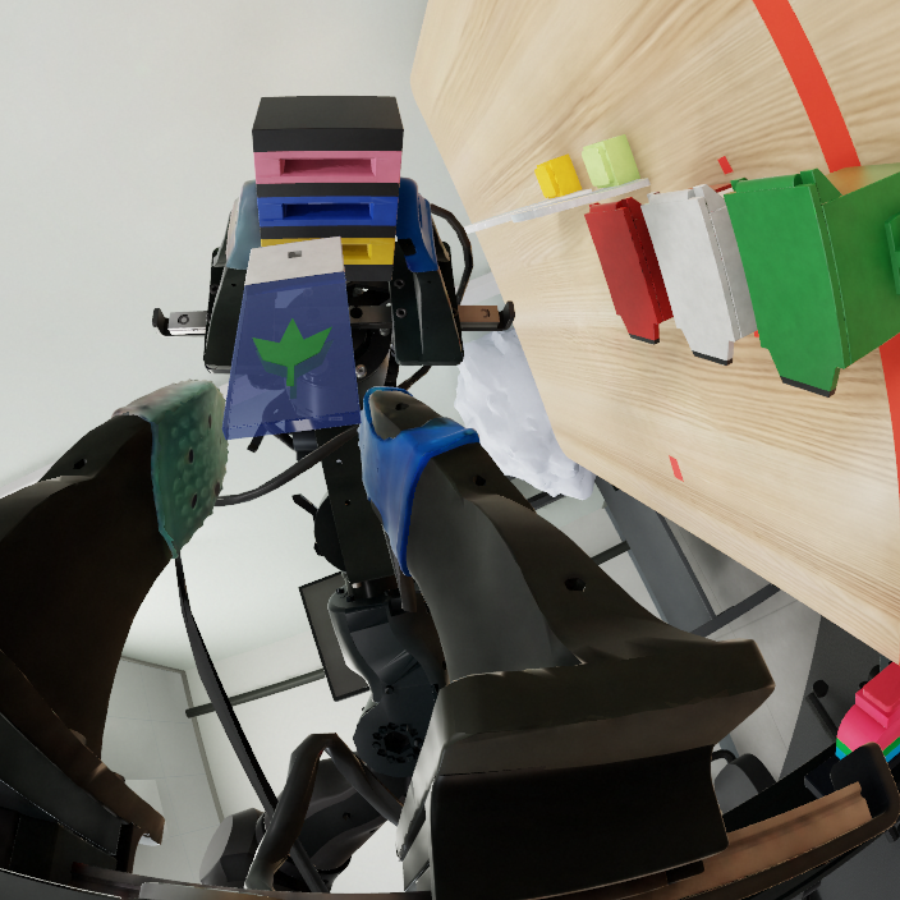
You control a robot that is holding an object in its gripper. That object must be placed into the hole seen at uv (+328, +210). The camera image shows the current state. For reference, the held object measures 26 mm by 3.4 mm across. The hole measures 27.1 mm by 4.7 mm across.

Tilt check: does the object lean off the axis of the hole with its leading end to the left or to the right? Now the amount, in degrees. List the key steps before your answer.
Leading end at (296, 247)
50 mm back along its center line: (292, 345)
If it were straight, that would be at (287, 375)
The difference has a component of 5.6 px to the right
At about 4.49 px/mm, that's 5.6 / 4.49 = 1.2 mm
Its rear end leans asin(1.2 / 50) = 1° that way, so its leading end points to the left
Final answer: 1° left

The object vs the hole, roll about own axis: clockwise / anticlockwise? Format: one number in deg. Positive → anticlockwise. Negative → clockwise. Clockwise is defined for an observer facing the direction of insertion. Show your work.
Across its leading end, its midline runs from (252, 253) to (341, 241)
Matched to the hole, that would run from (251, 248) to (341, 246)
So it's rolled about 7° anticlockwise
Final answer: 7

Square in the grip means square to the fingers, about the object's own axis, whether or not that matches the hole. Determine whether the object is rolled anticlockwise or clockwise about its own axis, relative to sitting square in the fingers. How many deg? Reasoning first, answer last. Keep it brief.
Across its leading end, its midline runs from (252, 253) to (341, 241)
Square in the fingers, that would run from (251, 248) to (341, 246)
So it's rolled about 7° anticlockwise
Final answer: 7° anticlockwise

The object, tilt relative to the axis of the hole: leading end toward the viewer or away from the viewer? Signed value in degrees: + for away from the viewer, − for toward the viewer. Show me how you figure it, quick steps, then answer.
If it were straight, the object would be seen about 36° from end-on
It's seen about 25° from end-on
Its rear end leans 36 - 25 = 11° toward the viewer, so its leading end points away from the viewer
Final answer: 11
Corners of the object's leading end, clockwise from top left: (251, 248), (340, 235), (341, 246), (253, 258)
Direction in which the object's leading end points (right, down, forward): [-0.08, -0.64, 0.77]
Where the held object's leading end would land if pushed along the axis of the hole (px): (299, 209)
